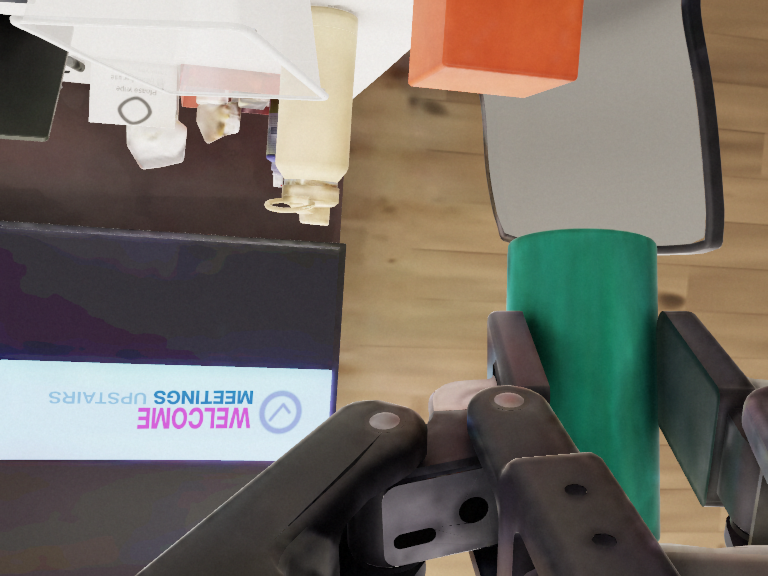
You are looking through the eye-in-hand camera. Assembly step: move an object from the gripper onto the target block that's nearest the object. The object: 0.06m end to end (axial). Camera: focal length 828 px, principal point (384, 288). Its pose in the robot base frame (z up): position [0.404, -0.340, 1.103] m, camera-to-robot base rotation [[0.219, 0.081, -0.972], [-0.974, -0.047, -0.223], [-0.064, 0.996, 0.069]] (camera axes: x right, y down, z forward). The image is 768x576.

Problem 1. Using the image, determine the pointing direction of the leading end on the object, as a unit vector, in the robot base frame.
[-0.22, -0.03, -0.97]
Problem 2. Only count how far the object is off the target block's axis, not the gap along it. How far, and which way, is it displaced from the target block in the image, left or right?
22 mm right
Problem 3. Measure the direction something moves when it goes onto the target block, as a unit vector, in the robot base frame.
[0.00, 0.00, -1.00]
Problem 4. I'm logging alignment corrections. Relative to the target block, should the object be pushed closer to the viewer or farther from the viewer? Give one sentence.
It should be pushed farther from the viewer.
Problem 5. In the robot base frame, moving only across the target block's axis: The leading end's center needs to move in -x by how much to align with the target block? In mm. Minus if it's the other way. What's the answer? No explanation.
16
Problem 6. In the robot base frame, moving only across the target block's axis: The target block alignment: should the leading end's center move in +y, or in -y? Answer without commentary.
+y
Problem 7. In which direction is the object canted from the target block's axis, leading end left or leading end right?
left
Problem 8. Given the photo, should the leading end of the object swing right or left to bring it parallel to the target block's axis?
right
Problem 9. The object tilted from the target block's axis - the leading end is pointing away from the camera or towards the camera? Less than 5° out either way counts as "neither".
away
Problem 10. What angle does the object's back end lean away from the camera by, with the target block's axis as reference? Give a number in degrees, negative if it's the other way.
-12.5
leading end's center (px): (580, 243)
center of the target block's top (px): (487, 84)
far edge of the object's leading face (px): (576, 257)
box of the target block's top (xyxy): [406, 65, 578, 100]
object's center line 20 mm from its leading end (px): (580, 337)
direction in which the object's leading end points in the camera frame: [0.04, -0.99, 0.16]
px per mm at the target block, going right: 4.5
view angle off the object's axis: 77.7°
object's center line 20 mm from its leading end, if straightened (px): (573, 336)
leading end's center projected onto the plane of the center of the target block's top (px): (593, 81)
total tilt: 13.0°
